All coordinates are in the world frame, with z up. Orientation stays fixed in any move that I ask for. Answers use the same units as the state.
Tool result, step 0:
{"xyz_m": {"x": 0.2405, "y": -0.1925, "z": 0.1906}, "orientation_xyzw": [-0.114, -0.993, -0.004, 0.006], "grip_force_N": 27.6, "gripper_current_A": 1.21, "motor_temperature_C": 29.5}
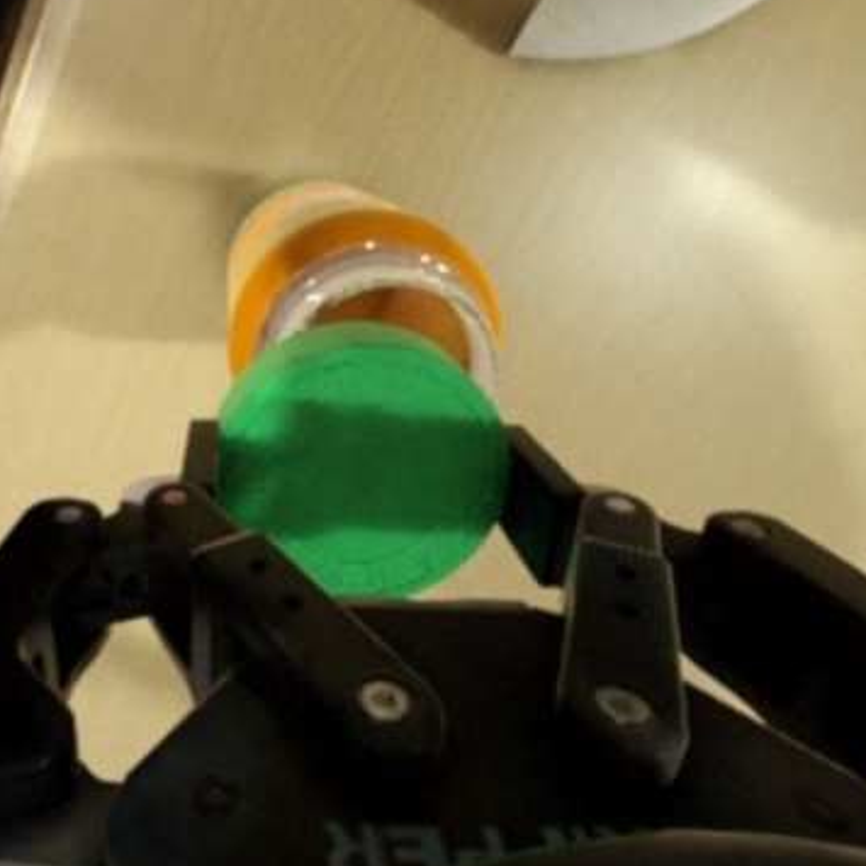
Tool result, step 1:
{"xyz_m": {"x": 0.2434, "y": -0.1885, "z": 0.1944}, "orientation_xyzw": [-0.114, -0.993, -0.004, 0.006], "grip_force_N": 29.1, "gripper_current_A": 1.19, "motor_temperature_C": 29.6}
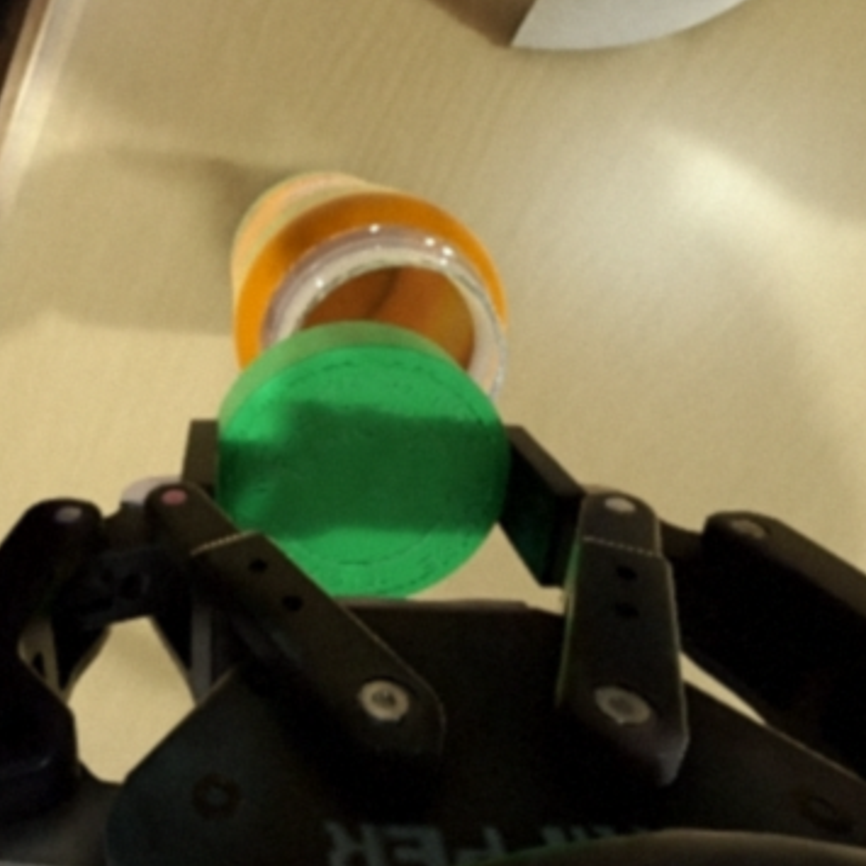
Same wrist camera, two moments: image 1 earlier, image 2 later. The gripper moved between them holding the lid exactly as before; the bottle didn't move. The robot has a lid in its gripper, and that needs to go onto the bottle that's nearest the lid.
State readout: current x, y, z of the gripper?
{"x": 0.2434, "y": -0.1885, "z": 0.1944}
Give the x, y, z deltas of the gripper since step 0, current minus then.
{"x": 0.0029, "y": 0.0040, "z": 0.0038}
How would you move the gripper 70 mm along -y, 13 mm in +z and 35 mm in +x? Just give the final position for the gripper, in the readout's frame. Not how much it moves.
{"x": 0.2784, "y": -0.2585, "z": 0.2074}
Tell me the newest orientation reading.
[-0.114, -0.993, -0.004, 0.006]
